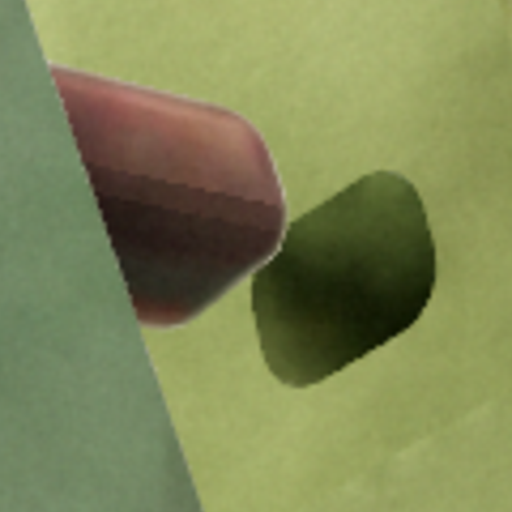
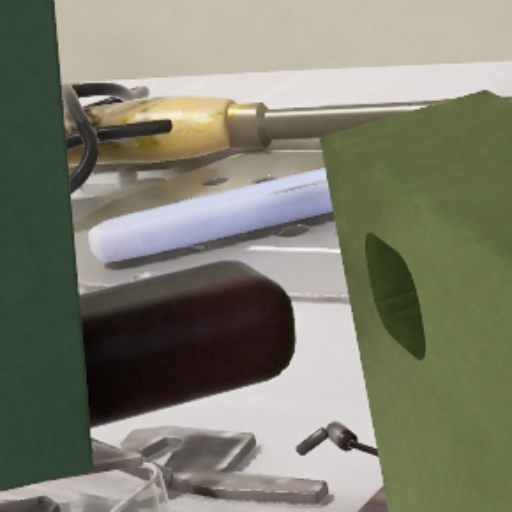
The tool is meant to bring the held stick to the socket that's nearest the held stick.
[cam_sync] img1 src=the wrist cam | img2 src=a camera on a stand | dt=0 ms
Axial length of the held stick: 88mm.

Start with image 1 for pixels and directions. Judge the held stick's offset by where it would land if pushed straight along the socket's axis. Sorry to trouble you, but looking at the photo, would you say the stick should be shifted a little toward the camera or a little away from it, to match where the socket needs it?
away

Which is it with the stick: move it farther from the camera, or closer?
Move it farther from the camera, 2.1 mm.

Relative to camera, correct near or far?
Far

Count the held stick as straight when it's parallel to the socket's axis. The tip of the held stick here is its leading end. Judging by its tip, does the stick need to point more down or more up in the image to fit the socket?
down

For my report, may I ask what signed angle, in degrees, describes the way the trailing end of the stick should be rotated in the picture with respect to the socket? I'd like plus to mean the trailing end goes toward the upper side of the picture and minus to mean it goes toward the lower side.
+10°

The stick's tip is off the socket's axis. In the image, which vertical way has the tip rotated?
Up
